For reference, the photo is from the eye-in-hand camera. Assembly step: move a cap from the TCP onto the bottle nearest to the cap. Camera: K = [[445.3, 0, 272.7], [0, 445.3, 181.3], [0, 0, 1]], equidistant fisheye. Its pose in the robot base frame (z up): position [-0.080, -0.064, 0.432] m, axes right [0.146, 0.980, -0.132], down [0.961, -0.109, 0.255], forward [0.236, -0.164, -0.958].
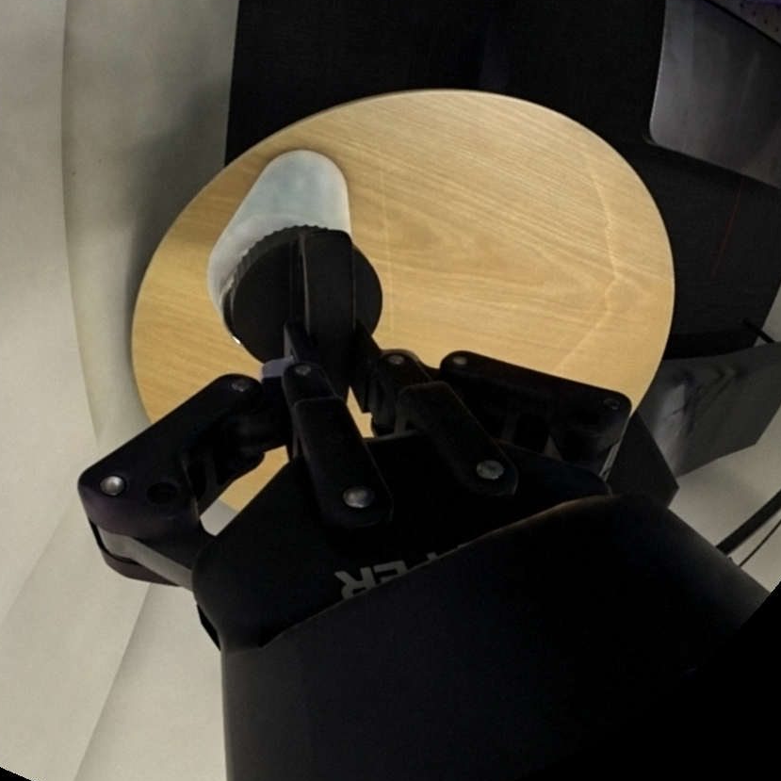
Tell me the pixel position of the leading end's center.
x=302, y=292
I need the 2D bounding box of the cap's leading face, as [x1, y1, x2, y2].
[230, 224, 370, 352]
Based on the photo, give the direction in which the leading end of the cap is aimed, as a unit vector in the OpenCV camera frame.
[-0.10, -0.17, 0.98]
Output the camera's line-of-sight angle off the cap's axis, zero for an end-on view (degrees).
26 degrees
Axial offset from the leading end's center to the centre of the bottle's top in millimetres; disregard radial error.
11.3 mm
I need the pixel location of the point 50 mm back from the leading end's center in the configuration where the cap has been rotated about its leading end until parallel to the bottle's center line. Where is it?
x=292, y=353
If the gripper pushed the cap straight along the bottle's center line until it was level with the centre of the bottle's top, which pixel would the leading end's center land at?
x=303, y=281
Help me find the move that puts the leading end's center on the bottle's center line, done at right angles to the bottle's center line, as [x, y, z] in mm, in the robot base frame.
[19.2, -19.5, 0.0]
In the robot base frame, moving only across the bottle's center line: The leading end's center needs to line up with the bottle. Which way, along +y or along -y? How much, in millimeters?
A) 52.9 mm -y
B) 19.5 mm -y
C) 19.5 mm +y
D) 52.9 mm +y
B
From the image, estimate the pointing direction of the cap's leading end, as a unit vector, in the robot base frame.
[0.05, -0.24, -0.97]
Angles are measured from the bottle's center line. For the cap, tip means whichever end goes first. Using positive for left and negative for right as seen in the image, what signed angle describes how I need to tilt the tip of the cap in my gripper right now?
-12°
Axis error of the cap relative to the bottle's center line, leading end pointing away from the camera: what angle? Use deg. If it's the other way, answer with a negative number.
7
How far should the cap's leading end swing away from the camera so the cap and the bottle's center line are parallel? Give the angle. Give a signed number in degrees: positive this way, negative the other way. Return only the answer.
-7
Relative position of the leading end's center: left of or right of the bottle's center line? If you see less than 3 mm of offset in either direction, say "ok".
right
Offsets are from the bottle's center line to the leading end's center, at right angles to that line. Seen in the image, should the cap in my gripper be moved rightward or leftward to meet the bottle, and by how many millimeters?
Leftward, 12.7 mm
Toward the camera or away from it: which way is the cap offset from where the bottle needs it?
Toward
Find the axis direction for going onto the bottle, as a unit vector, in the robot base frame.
[0.00, 0.00, -1.00]
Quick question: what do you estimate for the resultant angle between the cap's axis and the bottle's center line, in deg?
14 degrees
